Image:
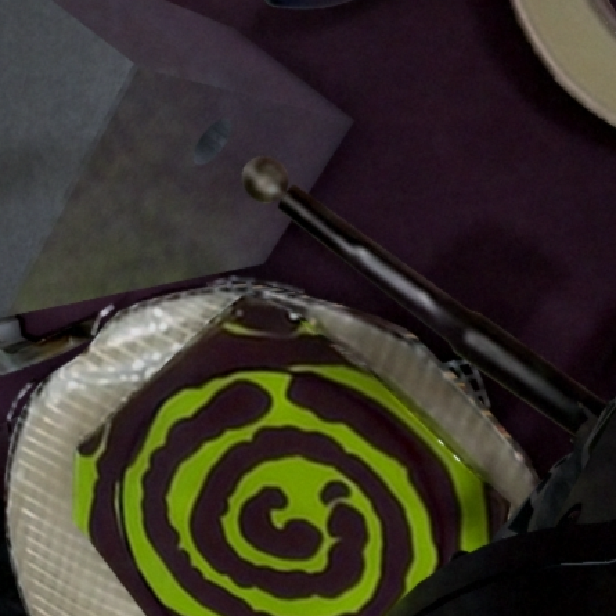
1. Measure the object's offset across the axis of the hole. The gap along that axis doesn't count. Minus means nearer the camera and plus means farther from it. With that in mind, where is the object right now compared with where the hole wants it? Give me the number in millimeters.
+2.9 mm

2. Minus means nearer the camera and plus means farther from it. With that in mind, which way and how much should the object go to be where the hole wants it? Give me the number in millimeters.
-2.9 mm

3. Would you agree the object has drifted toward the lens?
No

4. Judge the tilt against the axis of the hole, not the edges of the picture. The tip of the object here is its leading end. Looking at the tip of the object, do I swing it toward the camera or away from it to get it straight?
Away

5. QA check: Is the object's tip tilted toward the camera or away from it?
The tip is tilted 12.2° toward the camera.

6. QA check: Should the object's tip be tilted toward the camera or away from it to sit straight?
The tip should be tilted 12.2° away from the camera.
